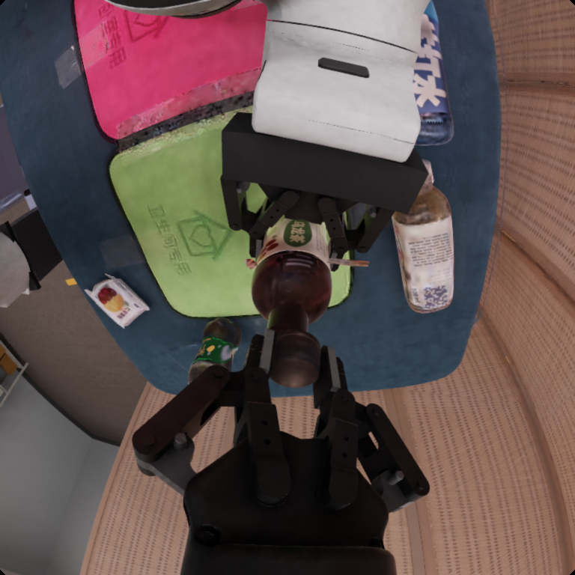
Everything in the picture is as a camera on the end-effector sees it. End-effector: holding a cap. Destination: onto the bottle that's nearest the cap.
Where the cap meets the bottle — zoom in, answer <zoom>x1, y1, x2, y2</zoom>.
<zoom>260, 290, 380, 410</zoom>
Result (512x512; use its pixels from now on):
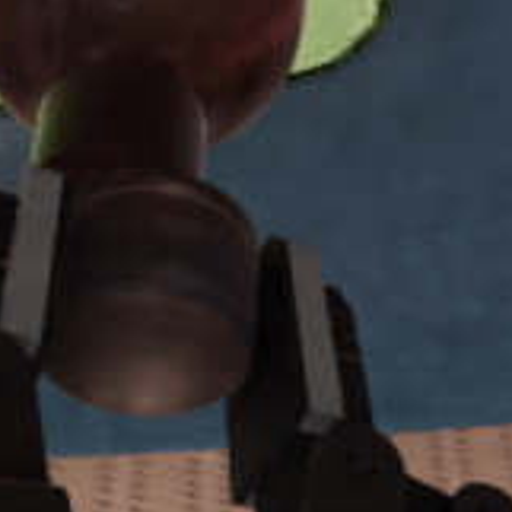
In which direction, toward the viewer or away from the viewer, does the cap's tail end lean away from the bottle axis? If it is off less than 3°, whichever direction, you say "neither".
neither
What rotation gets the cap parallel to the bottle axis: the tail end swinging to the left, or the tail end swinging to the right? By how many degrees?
right, 1°
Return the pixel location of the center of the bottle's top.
(112, 209)
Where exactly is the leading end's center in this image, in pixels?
(152, 241)
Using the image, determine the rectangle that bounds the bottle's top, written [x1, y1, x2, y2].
[23, 146, 203, 265]
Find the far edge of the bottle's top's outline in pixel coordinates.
(108, 266)
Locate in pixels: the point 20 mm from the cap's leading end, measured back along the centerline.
(142, 345)
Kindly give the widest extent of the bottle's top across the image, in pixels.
180 px
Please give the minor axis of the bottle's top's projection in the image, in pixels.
120 px
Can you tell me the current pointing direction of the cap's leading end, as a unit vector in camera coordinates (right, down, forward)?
[0.09, -0.60, 0.80]
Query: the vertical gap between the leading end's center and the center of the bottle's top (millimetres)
4 mm
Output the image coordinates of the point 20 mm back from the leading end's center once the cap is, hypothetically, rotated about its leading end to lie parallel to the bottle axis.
(144, 345)
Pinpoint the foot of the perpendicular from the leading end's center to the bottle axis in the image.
(110, 227)
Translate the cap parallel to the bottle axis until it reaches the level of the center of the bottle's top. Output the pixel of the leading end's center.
(153, 223)
